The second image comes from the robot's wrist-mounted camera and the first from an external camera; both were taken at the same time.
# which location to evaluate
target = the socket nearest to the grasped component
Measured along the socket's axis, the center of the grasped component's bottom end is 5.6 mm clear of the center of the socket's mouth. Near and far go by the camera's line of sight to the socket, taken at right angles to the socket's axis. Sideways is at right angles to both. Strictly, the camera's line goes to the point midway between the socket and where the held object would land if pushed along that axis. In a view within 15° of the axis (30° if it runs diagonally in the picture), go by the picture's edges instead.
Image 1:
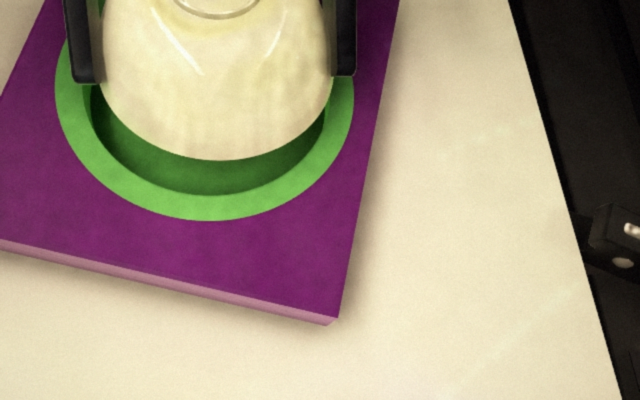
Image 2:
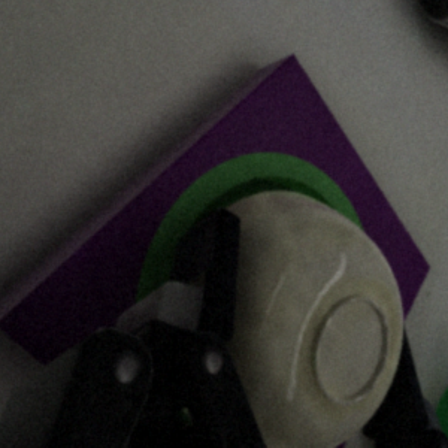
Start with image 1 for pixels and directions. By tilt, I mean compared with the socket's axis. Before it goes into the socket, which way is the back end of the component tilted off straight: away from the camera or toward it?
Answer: The back end is tilted 6° away from the camera.
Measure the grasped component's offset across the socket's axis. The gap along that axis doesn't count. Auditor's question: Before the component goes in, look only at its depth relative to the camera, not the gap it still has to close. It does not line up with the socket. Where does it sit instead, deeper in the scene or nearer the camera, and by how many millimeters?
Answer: Deeper in the scene, 5.5 mm
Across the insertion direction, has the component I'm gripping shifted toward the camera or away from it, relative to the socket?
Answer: It has shifted away from the camera.
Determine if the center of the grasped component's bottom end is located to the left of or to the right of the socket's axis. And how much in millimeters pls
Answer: Right, 3.1 mm
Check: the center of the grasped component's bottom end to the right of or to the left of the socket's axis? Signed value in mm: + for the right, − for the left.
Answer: +3.1
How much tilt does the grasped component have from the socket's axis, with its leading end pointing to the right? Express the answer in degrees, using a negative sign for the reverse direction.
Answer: +1
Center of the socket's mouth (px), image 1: (210,82)
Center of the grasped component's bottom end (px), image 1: (218,60)
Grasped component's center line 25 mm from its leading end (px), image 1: (216,10)
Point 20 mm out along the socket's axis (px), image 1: (209,51)
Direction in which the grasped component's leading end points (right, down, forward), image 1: [-0.13, 0.42, 0.90]
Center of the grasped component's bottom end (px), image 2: (276,310)
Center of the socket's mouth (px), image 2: (278,296)
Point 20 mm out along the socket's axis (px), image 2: (316,304)
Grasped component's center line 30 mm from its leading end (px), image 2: (336,339)
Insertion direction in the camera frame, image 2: [-0.62, 0.13, 0.77]
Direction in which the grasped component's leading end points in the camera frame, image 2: [-0.59, 0.03, 0.81]
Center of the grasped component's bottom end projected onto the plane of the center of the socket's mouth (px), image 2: (266,307)
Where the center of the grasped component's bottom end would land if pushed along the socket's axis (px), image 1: (218,69)
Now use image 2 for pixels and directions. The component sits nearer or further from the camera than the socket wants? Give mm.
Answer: Nearer, 4.2 mm.
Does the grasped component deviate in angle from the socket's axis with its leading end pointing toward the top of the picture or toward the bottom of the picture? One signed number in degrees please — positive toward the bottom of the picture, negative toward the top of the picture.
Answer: -6
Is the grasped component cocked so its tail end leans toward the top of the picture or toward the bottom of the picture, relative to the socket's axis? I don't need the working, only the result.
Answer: Down
